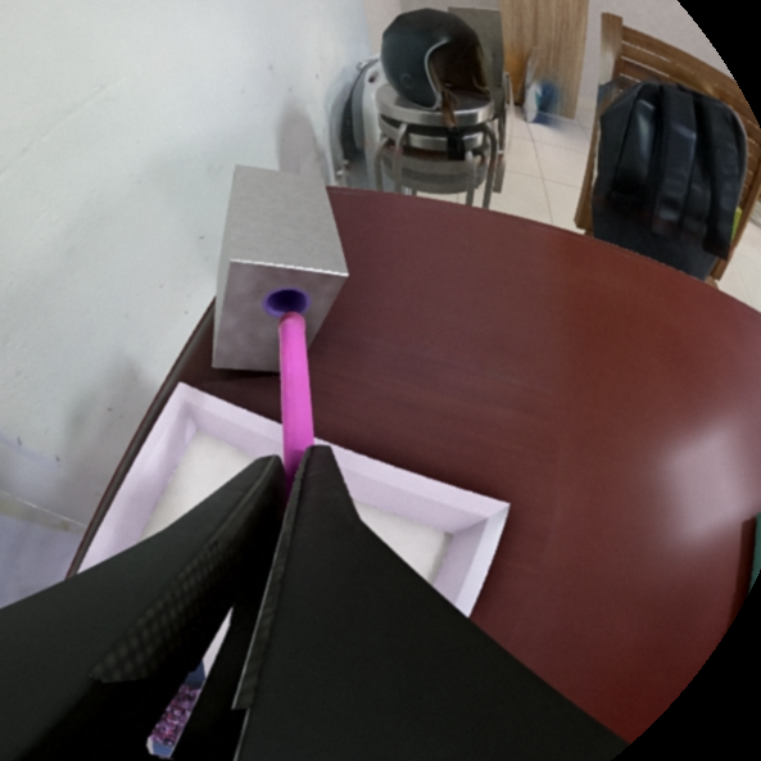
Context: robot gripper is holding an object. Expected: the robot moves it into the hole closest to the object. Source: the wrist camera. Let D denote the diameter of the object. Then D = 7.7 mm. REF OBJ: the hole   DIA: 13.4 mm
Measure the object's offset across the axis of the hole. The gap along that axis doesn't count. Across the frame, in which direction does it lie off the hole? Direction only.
right

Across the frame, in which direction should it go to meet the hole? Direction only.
left

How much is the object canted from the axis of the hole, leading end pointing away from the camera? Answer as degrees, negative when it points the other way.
8

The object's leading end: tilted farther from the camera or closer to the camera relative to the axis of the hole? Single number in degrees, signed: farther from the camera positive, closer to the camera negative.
8

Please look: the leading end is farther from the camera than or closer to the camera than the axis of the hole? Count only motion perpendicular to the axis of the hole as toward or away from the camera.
closer

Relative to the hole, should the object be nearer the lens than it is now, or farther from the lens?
Farther

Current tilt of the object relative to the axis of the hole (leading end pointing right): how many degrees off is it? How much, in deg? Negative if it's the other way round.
1

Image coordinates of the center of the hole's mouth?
[286, 303]

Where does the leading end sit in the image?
[291, 318]

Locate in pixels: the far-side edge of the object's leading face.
[291, 327]

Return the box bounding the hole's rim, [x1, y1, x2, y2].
[265, 289, 307, 316]

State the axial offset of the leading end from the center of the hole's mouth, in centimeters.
1.0 cm

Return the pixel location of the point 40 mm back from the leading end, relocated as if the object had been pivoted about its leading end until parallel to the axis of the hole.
[303, 452]

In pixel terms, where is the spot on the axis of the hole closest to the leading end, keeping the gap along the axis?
[288, 329]

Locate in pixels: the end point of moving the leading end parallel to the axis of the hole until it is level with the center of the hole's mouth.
[288, 293]
